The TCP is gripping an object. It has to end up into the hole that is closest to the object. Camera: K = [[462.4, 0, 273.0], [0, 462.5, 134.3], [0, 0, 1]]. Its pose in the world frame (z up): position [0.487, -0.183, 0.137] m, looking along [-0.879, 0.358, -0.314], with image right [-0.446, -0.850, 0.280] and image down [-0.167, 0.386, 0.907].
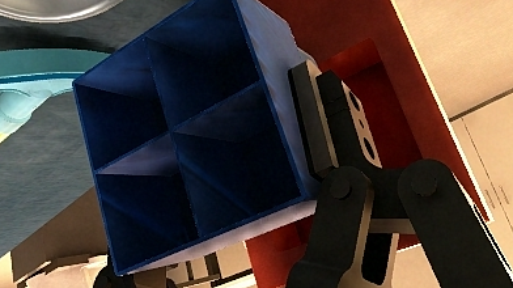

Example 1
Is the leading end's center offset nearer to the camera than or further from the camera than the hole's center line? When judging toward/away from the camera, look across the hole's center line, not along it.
Further
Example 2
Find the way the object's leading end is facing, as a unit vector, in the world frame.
[-1.00, -0.03, -0.06]
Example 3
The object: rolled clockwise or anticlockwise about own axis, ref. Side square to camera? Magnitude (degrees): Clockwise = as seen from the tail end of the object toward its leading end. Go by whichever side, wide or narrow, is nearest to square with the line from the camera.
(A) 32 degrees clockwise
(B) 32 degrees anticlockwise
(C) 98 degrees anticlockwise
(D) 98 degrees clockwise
B
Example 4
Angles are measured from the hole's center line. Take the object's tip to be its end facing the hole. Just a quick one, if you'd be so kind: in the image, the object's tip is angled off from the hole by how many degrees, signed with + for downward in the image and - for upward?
-4°
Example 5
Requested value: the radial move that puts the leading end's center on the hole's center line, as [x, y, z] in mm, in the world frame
[0.0, -18.9, 5.9]
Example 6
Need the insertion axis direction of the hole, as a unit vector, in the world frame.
[-1.00, 0.00, 0.00]
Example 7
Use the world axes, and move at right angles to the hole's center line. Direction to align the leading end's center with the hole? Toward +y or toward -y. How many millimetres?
-y, 18.9 mm
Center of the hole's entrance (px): [324, 145]
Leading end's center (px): [269, 147]
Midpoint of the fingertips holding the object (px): [222, 128]
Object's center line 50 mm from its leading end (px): [191, 134]
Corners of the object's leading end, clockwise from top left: [190, 111], [309, 45], [367, 192], [230, 246]
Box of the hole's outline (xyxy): [234, 36, 439, 253]
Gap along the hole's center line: 7.6 mm
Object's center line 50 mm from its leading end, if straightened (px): [192, 123]
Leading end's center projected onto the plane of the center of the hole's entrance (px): [277, 150]
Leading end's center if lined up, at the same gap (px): [316, 142]
